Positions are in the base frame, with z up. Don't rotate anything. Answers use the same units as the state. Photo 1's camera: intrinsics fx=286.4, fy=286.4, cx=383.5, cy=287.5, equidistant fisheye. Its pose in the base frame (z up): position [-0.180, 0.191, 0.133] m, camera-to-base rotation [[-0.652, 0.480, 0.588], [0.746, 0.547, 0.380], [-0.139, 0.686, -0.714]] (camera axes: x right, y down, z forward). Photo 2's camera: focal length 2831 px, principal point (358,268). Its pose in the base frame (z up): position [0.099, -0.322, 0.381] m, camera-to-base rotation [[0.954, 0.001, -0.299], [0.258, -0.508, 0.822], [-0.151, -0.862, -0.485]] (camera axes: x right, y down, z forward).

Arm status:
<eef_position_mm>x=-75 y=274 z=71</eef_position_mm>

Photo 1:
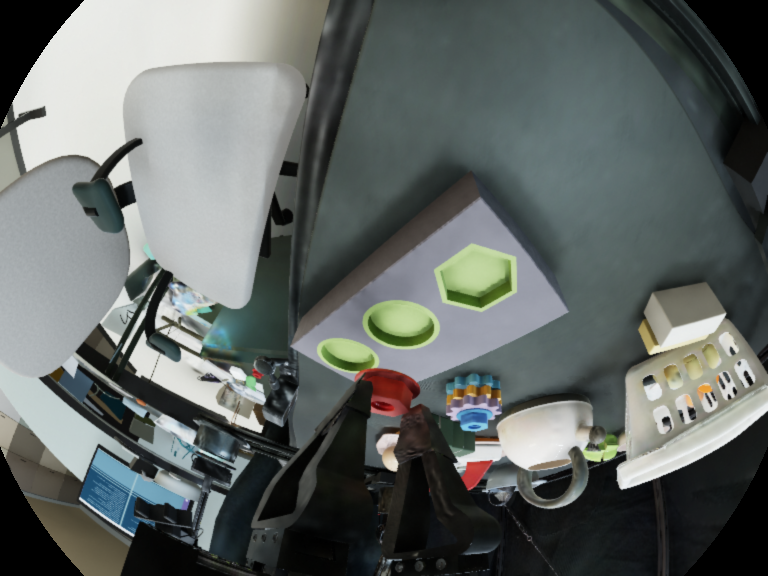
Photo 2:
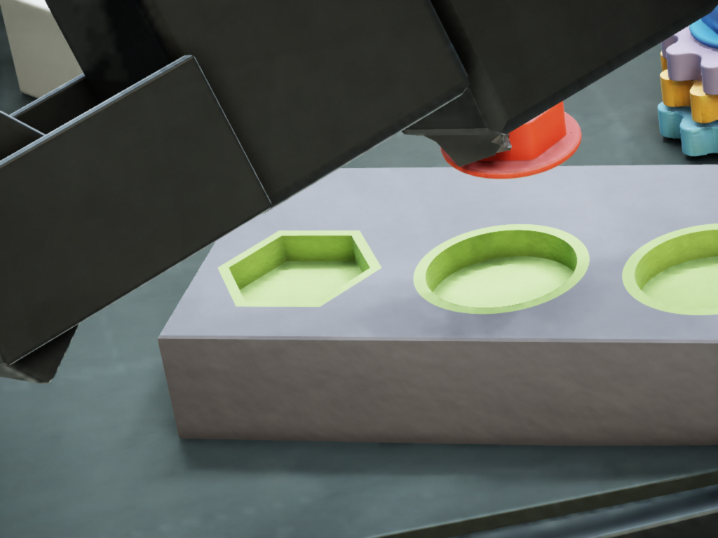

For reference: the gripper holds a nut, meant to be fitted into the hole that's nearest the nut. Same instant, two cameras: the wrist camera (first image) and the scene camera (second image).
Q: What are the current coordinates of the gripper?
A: x=-75 y=274 z=71

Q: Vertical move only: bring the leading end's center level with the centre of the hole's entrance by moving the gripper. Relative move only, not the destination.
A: x=0 y=0 z=-34

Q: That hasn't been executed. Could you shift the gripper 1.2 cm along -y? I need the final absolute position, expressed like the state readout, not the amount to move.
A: x=-75 y=262 z=71
